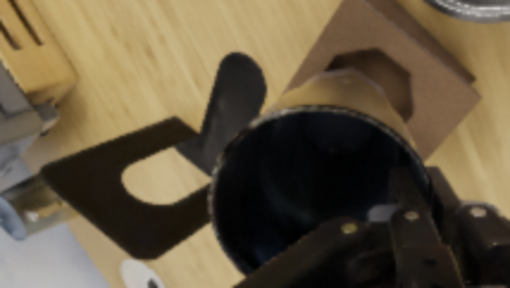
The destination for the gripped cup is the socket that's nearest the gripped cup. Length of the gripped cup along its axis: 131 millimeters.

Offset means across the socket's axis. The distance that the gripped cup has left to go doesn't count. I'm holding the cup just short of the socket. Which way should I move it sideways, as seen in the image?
Right.

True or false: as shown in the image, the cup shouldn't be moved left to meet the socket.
True

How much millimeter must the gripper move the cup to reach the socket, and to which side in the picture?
12 mm to the right

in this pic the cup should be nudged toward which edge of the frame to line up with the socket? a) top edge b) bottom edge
a
